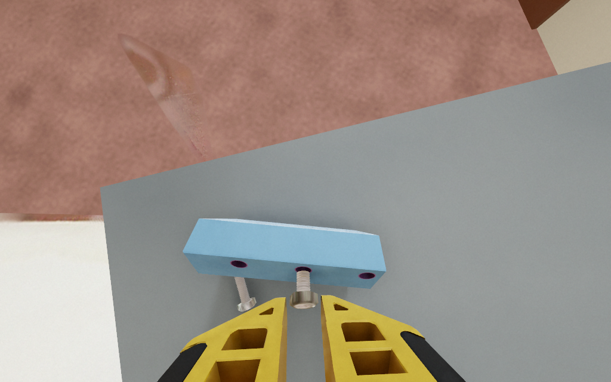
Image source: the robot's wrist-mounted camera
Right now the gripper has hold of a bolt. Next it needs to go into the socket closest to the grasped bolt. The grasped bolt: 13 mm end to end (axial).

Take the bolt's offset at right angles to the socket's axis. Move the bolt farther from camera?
No
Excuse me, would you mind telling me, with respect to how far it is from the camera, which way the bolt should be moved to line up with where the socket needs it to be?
Nearer the camera
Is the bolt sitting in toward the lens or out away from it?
out
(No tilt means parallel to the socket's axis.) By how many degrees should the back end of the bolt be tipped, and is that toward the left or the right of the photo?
5°, toward the left.
